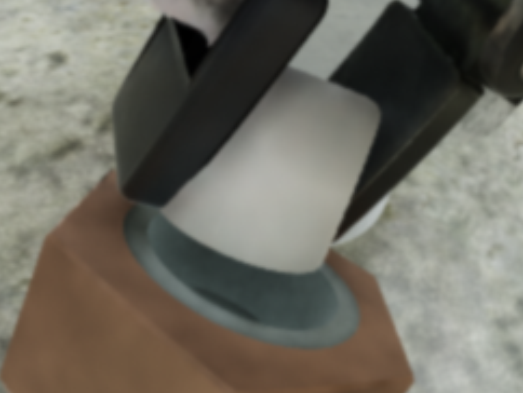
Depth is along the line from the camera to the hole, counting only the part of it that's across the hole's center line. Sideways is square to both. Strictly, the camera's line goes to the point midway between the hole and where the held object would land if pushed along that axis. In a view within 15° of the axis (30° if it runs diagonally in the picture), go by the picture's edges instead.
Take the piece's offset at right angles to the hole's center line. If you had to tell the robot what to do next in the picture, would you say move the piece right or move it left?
I'd say move it right.

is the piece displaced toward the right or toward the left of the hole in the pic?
toward the left

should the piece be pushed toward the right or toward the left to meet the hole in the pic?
toward the right

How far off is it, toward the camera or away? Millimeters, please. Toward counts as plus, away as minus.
-4 mm

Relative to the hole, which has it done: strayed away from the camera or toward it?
away

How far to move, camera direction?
4 mm toward the camera.

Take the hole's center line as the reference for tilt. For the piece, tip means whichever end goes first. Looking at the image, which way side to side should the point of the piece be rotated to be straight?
Left

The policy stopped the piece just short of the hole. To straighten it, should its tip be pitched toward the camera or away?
Its tip should be pitched away from the camera.

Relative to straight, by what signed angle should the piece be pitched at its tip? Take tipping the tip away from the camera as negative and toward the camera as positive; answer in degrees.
-4°

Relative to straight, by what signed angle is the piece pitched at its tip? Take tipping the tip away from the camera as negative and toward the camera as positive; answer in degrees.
+4°
